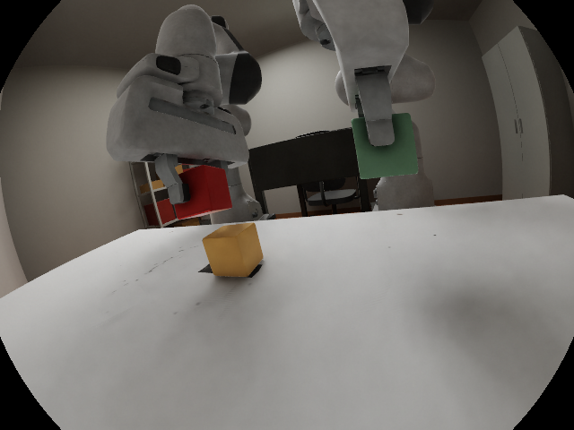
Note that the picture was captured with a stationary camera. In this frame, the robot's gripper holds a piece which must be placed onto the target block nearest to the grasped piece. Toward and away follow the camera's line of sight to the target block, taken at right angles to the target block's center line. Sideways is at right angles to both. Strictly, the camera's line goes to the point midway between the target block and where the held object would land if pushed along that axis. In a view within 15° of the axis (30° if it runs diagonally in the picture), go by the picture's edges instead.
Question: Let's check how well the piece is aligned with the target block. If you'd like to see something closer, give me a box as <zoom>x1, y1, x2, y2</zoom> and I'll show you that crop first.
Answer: <zoom>130, 120, 280, 270</zoom>
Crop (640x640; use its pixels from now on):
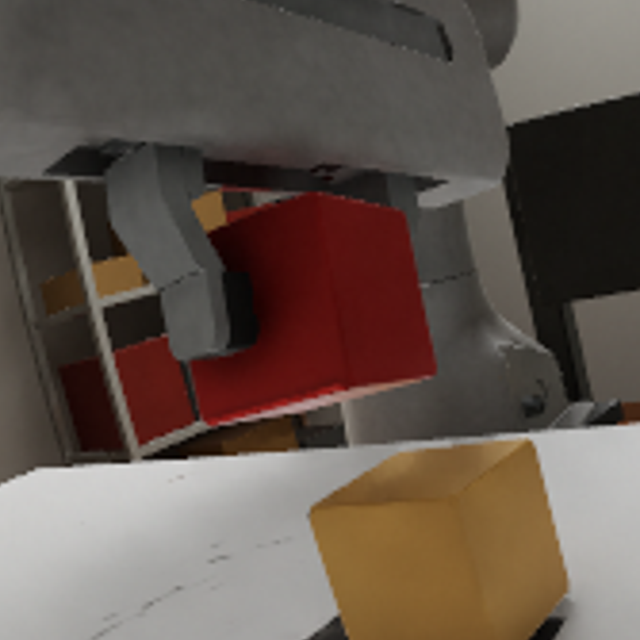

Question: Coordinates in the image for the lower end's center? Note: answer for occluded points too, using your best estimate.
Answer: x=323, y=401

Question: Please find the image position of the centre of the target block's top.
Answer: x=421, y=471

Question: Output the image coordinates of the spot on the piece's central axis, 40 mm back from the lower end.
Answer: x=294, y=250

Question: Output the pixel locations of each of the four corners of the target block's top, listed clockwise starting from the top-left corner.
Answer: x=302, y=508, x=397, y=450, x=535, y=435, x=452, y=498

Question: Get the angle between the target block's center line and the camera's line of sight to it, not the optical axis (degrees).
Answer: 76 deg

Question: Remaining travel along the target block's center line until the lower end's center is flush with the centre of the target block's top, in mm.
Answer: 25 mm

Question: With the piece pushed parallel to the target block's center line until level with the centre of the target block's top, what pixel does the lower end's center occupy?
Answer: x=349, y=491

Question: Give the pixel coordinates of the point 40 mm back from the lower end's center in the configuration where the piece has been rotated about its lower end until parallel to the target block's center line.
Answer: x=286, y=249

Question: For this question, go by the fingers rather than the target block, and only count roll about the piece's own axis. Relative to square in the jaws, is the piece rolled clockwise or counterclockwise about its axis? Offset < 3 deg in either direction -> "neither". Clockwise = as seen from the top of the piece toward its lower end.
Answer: counterclockwise

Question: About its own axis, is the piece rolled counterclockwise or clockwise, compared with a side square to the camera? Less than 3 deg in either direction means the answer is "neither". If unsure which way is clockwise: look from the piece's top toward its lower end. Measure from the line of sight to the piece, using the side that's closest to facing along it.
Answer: clockwise

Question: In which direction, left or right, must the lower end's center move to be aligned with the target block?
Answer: right

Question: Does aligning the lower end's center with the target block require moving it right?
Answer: yes

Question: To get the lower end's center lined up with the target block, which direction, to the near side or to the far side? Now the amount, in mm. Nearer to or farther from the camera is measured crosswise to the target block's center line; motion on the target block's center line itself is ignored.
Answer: Unclear from this view: probably between 3 mm to the near side and 15 mm to the far side. A closer look or another angle would help.

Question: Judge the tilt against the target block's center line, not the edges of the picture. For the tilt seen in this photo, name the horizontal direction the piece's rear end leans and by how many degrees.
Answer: Right, 2°

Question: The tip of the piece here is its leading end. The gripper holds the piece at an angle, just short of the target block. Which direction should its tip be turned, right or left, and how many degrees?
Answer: Right, 2 degrees

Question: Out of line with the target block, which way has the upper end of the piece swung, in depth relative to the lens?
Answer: Away from the lens

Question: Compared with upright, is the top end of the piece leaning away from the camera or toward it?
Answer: away
